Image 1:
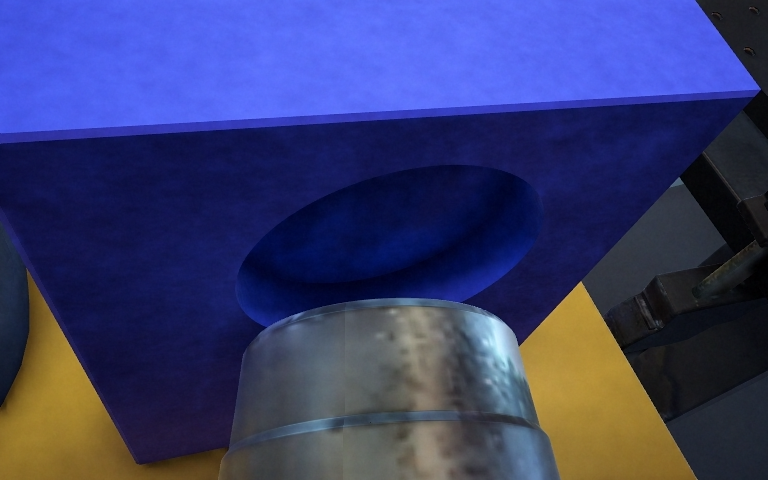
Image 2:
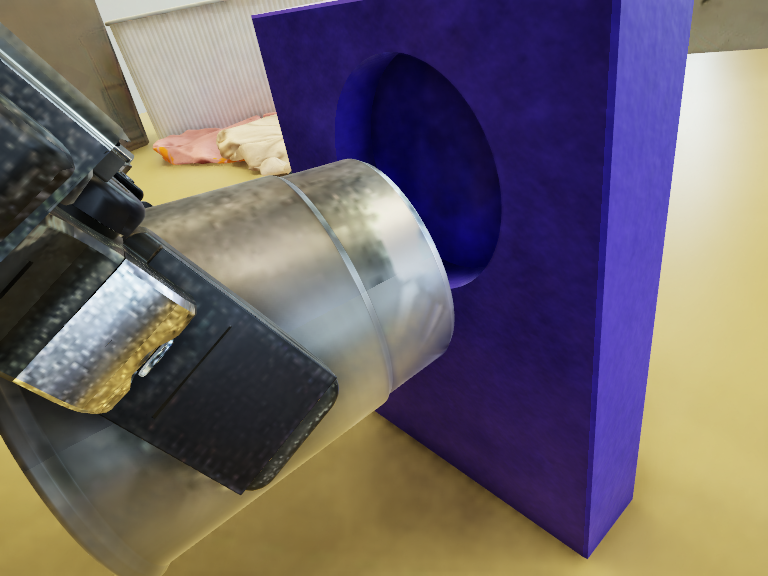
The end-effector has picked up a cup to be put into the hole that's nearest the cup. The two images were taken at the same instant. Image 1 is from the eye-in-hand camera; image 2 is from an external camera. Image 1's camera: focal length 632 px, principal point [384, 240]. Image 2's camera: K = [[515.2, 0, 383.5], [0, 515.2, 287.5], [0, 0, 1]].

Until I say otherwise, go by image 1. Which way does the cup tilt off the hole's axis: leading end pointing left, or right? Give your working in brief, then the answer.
Leading end at [379, 347]
20 mm back along its center line: [386, 463]
If it were straight, that would be at [409, 459]
The difference has a component of 23.1 px left
At about 6.05 px/mm, that's 23.1 / 6.05 = 3.8 mm
Its tail end leans asin(3.8 / 20) = 11° that way, so its leading end points right
So: Right

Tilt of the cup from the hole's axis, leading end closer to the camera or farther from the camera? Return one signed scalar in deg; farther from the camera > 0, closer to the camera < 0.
-1

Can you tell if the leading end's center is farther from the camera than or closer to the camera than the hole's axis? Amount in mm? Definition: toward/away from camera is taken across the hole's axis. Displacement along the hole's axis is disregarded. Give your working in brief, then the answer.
Image 1: leading end at [379, 347], hole at [393, 267]
Image 2: leading end at [392, 259], hole at [407, 181]
Let g be the gap along the axis, d the offset away from image 1's camera, and s the offset to the right in image 1
s ≈ -6.1 mm
In image 1 it looks 13.1 mm out along the axis: 0.9 g + 0.44 d + 0.01 s = 13.1
In image 2 it looks 14.7 mm across the axis (down is positive): 0.99 d + 0.12 s = 14.7
Solving: g = 7.0 mm, d = 15.6 mm
So: Farther, 15.6 mm
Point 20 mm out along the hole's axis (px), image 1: [427, 382]
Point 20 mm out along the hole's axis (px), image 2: [336, 215]
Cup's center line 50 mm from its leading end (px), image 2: [185, 367]
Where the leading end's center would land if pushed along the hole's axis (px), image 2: [413, 247]
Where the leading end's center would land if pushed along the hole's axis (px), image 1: [370, 312]
